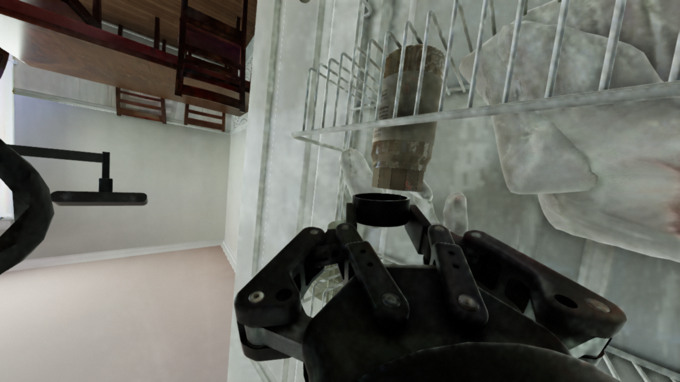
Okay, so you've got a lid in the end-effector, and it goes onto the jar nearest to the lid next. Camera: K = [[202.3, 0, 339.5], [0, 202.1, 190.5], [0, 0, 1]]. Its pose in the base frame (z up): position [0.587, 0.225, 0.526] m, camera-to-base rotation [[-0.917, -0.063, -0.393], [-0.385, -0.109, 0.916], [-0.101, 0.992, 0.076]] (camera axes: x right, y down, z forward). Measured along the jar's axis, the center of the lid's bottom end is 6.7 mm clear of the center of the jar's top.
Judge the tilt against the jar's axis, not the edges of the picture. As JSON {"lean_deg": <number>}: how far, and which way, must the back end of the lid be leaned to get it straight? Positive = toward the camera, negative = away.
{"lean_deg": 3.5}

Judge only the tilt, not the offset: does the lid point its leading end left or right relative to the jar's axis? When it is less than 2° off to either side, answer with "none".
Left

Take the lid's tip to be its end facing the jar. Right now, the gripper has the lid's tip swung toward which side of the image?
Left

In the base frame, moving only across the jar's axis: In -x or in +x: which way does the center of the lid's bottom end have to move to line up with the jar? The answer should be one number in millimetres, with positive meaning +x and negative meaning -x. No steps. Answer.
-13

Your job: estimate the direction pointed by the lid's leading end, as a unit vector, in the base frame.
[0.10, 0.00, -1.00]

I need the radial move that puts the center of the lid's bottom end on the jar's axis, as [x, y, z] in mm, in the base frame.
[-12.7, -1.5, 0.0]

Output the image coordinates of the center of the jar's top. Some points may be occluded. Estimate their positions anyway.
(395, 189)

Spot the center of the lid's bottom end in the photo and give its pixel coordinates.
(380, 196)

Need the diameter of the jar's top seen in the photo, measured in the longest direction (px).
49

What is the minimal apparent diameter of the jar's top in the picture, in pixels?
2

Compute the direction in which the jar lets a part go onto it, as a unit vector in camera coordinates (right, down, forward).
[0.10, -0.99, -0.08]

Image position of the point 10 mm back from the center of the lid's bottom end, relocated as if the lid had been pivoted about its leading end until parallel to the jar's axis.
(379, 208)

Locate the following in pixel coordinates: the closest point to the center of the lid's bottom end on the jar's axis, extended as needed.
(394, 197)

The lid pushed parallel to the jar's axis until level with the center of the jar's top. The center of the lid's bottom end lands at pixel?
(381, 188)
